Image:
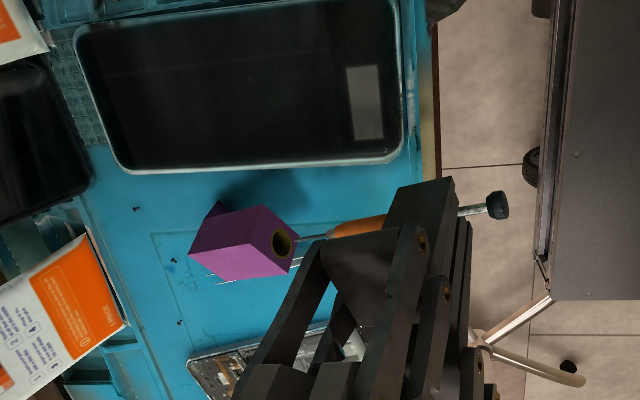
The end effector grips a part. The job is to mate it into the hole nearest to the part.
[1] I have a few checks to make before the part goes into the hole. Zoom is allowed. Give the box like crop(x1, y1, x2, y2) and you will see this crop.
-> crop(250, 190, 350, 290)
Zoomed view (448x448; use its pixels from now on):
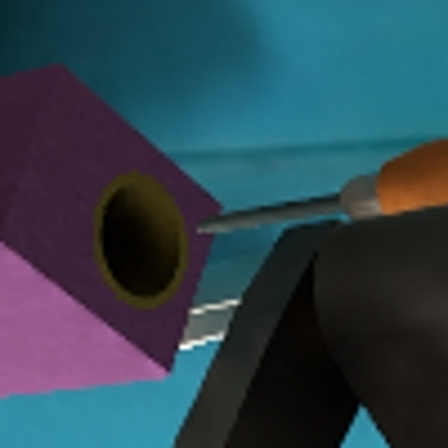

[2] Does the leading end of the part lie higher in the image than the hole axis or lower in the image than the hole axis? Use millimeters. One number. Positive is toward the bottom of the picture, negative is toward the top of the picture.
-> -0.4

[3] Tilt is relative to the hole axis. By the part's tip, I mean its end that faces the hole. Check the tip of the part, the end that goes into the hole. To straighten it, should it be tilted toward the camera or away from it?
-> Away from it

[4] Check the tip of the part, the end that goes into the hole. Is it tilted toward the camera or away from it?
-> Toward the camera

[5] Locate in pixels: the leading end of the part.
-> [195, 227]

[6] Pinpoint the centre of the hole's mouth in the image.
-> [141, 240]

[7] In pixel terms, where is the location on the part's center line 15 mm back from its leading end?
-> [310, 207]

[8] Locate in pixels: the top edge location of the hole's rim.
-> [131, 183]

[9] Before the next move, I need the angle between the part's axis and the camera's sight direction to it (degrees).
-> 54 degrees

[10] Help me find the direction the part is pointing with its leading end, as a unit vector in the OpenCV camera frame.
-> [-0.83, 0.19, 0.53]

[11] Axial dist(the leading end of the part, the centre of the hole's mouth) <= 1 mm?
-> No

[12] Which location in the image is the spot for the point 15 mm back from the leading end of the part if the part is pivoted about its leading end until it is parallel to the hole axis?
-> [302, 208]

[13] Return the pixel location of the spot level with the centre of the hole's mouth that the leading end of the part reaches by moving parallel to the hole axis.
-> [140, 237]
